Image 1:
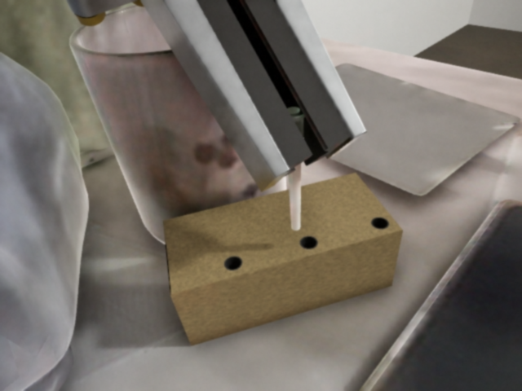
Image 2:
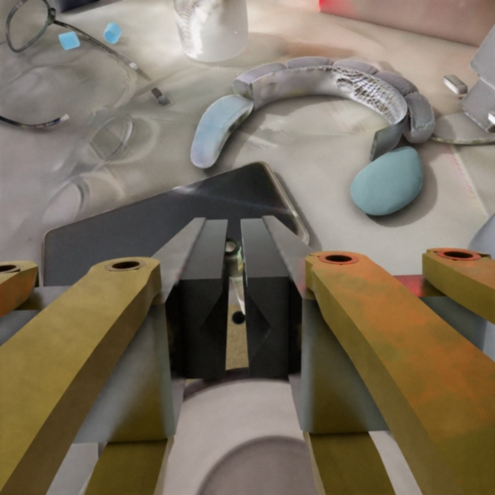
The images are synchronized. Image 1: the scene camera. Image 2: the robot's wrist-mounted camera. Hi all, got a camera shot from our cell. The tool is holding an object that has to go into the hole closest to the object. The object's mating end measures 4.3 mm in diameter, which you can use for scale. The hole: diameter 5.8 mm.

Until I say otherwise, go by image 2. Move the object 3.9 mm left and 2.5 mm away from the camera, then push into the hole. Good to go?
Yes. It's already straight, so go ahead.
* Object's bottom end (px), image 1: (295,227)
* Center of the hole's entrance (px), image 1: (308,242)
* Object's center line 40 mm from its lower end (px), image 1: (291,134)
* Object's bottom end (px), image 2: (246,311)
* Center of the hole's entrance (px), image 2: (238,317)
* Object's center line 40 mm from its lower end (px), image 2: (234,261)
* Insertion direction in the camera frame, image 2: [0.11, 0.55, 0.83]
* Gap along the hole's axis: 9.4 mm
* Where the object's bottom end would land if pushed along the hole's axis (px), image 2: (248,320)
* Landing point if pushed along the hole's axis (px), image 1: (296,244)
